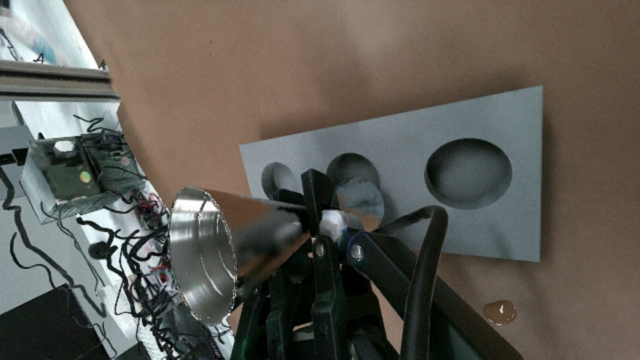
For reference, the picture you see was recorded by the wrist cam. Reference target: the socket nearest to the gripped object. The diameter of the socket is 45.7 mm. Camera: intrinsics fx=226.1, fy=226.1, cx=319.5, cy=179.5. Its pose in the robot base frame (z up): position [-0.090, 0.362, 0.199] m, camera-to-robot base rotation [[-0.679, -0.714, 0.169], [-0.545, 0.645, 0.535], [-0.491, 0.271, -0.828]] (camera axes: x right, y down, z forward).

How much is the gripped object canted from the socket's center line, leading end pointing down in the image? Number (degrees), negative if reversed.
11
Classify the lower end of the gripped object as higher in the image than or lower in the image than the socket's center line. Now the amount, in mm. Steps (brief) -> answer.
Leading end at (356, 205), socket at (351, 181)
Gap along the axis ≈ 11.0 mm
Pushed straight in, it lands at (361, 200)
Its miss has a component of 17.1 px down in the image
Scale that way ≈ 1.18 px/mm
Offset = 17.1 / 1.18 = 14.5 mm
Answer: 14.5 mm lower
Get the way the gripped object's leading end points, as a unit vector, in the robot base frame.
[-0.23, 0.06, -0.97]
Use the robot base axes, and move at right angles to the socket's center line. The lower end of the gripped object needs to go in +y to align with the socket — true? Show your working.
Move right ≈ -9.1 mm, along [-0.78, -0.63, 0.00]
Move down in the image ≈ -14.5 mm, along [-0.63, 0.78, 0.00]
y: -9.1 × -0.63 + -14.5 × 0.78 = -5.6 mm
Answer: No
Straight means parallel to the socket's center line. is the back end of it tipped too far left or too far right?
left
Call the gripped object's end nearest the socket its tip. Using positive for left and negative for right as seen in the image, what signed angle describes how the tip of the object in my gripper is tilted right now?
-8°
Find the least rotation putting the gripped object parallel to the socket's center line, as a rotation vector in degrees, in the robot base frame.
[-4, -14, 0]
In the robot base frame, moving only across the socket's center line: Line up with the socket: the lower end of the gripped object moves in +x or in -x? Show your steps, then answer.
Move right ≈ -9.1 mm, along [-0.78, -0.63, 0.00]
Move down in the image ≈ -14.5 mm, along [-0.63, 0.78, 0.00]
x: -9.1 × -0.78 + -14.5 × -0.63 = 16.2 mm
Answer: +x
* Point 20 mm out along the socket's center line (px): (340, 189)
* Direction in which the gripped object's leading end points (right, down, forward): [0.60, -0.05, 0.80]
